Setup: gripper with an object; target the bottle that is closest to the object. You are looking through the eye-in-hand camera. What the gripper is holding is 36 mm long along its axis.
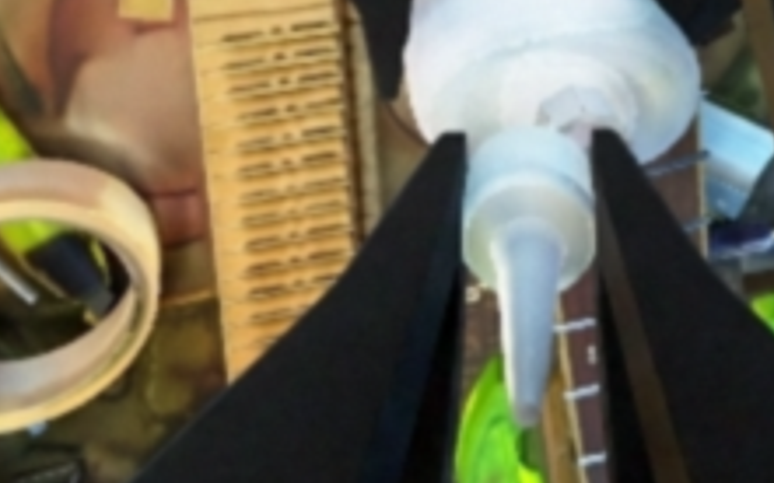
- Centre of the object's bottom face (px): [529, 185]
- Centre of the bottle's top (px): [589, 153]
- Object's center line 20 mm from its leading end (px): [527, 294]
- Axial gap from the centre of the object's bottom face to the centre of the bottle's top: 5 mm
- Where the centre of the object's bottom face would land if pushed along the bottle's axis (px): [522, 164]
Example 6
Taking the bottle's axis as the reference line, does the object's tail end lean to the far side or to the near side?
Near side
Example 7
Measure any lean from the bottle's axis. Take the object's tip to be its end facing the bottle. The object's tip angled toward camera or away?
away
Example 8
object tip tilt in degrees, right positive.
10
